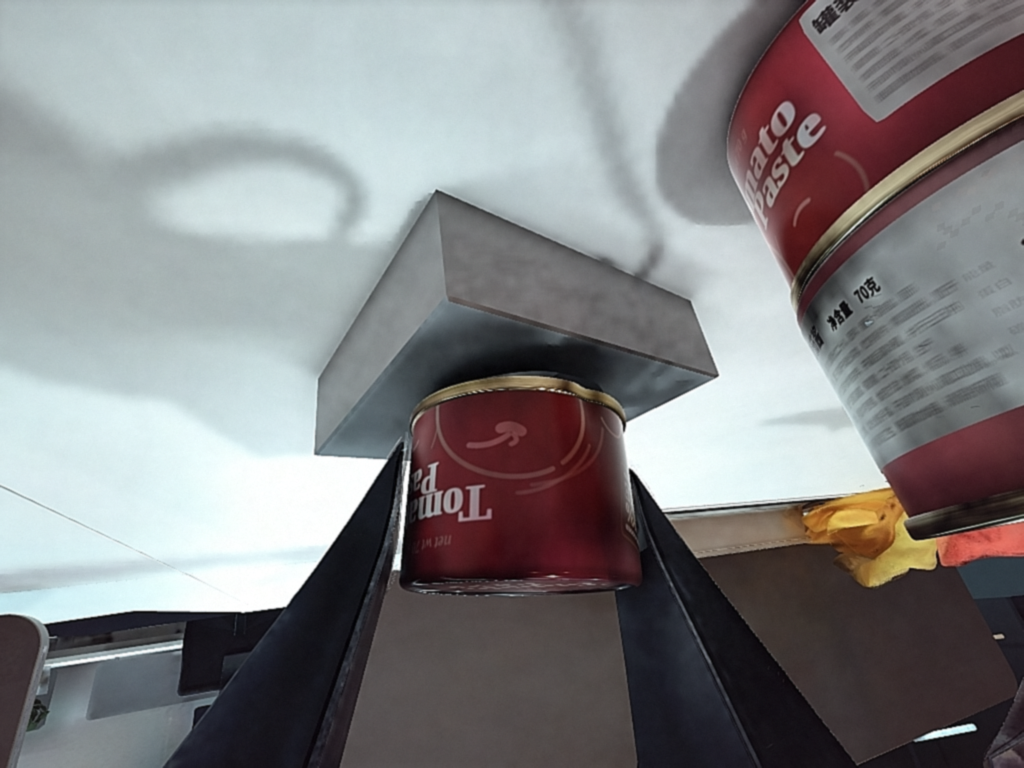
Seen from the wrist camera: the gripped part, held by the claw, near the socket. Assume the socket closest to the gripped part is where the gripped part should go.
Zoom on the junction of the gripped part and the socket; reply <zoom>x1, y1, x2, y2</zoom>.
<zoom>330, 230, 850, 750</zoom>
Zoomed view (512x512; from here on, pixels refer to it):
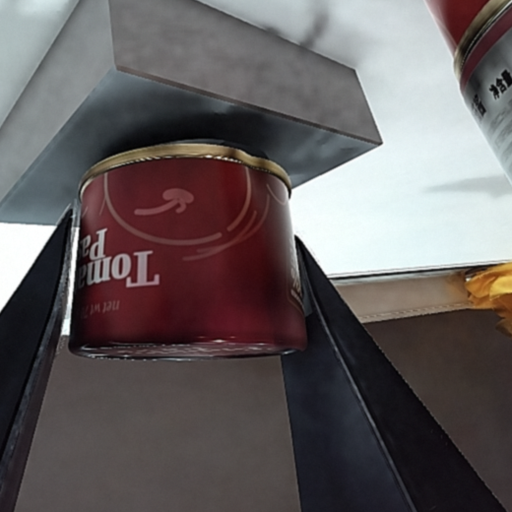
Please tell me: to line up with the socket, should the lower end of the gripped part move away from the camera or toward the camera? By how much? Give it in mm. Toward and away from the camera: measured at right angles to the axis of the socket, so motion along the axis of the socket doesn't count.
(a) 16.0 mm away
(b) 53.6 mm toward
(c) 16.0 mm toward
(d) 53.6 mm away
a
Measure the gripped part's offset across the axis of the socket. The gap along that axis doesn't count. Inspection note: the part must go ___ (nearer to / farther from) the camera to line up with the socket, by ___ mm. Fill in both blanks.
Farther from, 16.0 mm
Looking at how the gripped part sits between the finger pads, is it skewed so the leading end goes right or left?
Left
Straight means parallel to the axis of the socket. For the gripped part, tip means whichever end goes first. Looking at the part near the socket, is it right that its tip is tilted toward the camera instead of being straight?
No
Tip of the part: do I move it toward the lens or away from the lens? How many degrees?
Toward the lens, 2.1°
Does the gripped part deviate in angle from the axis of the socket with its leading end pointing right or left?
Right
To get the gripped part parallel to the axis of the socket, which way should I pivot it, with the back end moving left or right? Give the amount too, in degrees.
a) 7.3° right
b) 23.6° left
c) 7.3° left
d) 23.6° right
a
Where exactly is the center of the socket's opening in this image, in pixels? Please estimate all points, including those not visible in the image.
(179, 182)
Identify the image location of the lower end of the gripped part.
(184, 191)
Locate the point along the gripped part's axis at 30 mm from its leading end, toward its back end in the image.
(187, 312)
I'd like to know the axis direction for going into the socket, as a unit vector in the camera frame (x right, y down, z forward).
[-0.14, -0.89, 0.44]
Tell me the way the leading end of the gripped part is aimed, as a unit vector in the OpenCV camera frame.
[-0.01, -0.88, 0.47]
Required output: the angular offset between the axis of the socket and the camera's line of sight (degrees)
68.1°
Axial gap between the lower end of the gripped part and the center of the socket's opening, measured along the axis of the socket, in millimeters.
9.2 mm
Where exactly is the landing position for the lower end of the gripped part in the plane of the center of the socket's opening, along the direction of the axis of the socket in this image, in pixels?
(179, 160)
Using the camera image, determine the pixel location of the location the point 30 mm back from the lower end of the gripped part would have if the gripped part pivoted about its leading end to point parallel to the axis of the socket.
(203, 311)
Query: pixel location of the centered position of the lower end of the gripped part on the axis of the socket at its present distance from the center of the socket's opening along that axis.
(184, 211)
